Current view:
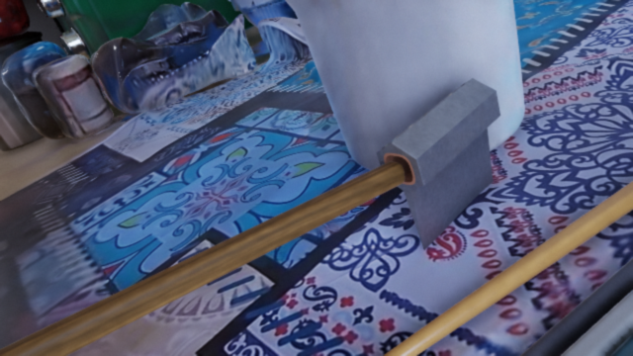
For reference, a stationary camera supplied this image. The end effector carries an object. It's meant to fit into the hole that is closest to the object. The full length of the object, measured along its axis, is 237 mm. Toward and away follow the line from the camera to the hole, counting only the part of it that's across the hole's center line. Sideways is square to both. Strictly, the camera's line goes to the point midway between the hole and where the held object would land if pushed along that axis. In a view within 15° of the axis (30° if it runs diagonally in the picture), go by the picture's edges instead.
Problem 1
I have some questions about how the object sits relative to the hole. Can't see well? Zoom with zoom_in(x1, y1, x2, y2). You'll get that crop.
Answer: zoom_in(340, 140, 440, 240)
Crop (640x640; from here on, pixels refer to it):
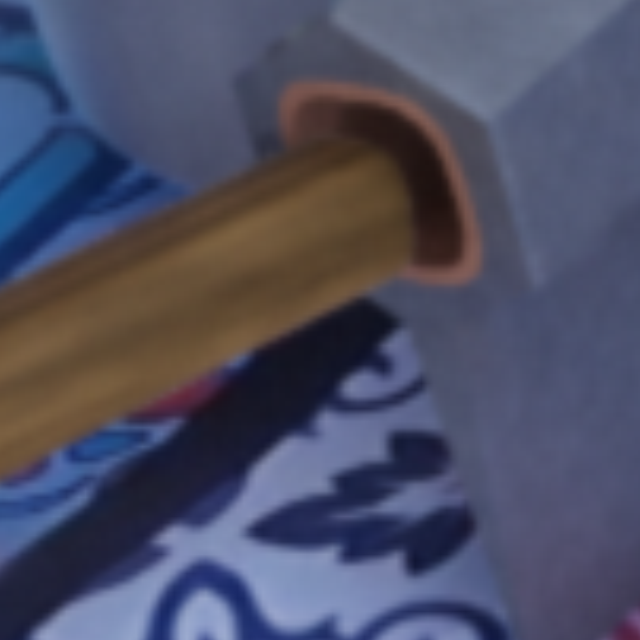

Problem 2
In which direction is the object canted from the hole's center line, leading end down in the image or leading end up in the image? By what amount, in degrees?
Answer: Down, 11 degrees

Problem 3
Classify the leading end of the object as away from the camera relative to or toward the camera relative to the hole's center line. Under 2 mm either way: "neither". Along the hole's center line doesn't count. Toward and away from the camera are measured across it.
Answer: neither
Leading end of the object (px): (370, 198)
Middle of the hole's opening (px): (378, 183)
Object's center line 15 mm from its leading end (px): (133, 315)
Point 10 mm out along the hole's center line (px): (247, 295)
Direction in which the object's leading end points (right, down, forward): [0.81, -0.37, 0.45]
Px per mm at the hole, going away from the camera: 12.4

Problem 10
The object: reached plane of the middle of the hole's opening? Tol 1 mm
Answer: Yes
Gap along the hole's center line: 0.6 mm
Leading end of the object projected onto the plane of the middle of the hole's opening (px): (377, 191)
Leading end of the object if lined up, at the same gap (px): (371, 189)
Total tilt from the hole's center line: 11 degrees
